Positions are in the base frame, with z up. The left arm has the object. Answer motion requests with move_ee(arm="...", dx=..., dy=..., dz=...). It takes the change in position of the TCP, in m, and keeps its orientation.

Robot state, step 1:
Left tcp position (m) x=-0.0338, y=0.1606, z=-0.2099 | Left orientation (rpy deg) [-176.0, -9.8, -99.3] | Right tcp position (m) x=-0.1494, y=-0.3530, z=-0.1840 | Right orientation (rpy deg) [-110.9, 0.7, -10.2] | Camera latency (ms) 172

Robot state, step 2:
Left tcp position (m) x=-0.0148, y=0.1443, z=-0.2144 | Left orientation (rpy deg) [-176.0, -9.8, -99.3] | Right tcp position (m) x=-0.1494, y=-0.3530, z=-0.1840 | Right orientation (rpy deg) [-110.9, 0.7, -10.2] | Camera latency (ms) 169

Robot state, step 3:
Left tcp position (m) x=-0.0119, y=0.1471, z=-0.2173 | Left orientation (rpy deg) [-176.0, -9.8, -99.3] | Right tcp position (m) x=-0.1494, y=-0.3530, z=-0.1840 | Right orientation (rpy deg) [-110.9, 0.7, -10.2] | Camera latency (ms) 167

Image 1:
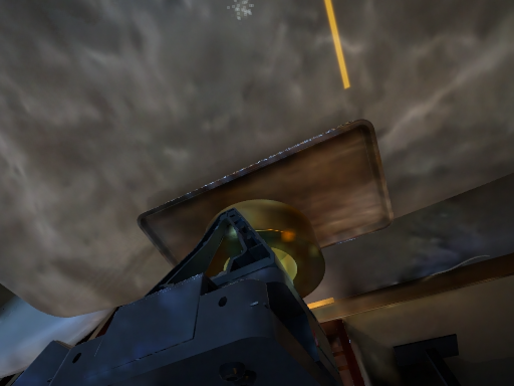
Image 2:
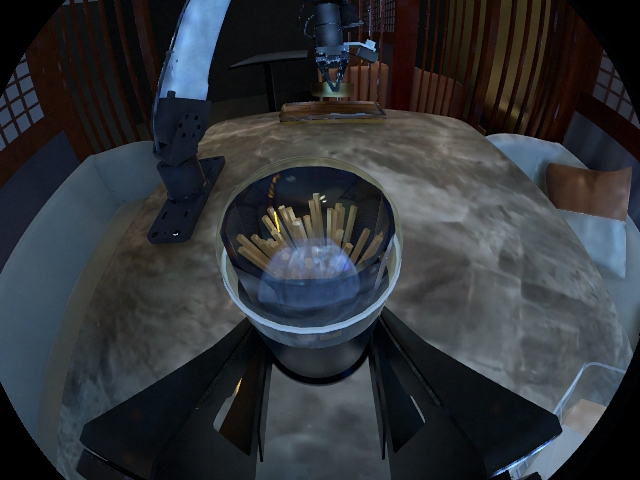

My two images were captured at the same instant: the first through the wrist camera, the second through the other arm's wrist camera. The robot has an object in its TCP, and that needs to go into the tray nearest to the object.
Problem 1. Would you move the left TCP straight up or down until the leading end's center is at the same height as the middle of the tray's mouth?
move_ee(arm="left", dx=0.0000, dy=0.0000, dz=-0.0288)
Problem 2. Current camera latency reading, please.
167 ms
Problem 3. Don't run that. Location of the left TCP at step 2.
x=-0.0148, y=0.1443, z=-0.2144
